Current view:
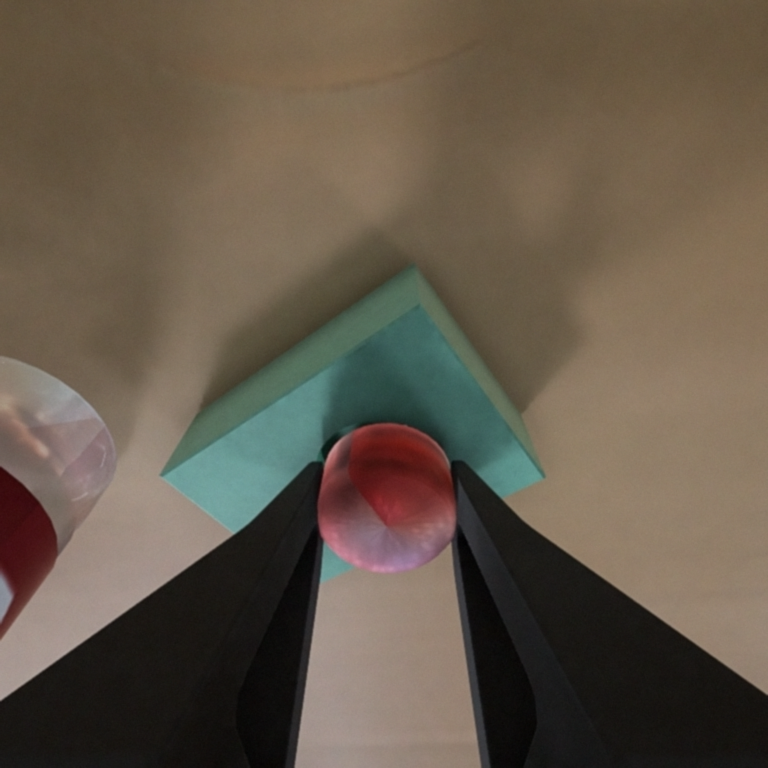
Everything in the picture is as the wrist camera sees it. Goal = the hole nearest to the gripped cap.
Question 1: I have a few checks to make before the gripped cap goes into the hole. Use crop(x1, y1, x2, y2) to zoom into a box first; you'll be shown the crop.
crop(260, 330, 540, 610)
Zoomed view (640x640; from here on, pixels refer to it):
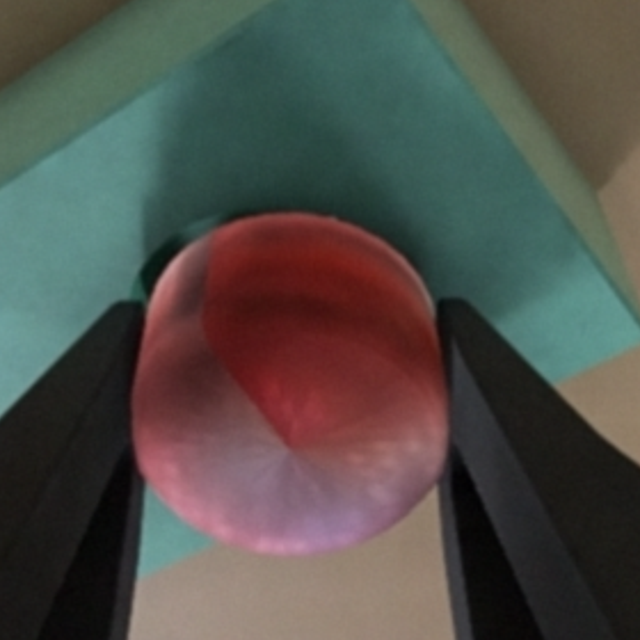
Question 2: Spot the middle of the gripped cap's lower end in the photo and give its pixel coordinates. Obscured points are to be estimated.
(291, 336)
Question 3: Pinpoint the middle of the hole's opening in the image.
(276, 329)
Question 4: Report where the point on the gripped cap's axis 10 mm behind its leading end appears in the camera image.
(291, 398)
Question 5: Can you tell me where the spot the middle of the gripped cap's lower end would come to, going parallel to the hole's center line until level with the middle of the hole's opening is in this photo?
(291, 328)
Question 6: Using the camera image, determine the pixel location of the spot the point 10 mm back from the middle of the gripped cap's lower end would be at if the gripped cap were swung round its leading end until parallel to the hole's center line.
(290, 403)
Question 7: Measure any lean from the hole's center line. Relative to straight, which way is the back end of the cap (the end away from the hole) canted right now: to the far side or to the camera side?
Camera side
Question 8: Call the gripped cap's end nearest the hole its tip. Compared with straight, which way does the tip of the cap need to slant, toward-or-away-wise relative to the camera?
Toward the camera
